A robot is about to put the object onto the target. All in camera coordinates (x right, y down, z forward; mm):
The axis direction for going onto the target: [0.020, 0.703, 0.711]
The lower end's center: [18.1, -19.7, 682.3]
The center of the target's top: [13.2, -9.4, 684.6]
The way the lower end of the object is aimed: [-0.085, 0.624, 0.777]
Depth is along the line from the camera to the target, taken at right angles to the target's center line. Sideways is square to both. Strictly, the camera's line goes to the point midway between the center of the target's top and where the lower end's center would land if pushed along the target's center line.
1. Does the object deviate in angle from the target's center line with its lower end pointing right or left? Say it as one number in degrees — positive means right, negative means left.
-6.1

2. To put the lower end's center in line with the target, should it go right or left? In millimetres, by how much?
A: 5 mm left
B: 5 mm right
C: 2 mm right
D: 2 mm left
A

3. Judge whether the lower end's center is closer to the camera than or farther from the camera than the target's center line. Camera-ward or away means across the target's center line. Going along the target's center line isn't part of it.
farther

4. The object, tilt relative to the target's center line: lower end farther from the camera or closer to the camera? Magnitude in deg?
farther, 5.8°
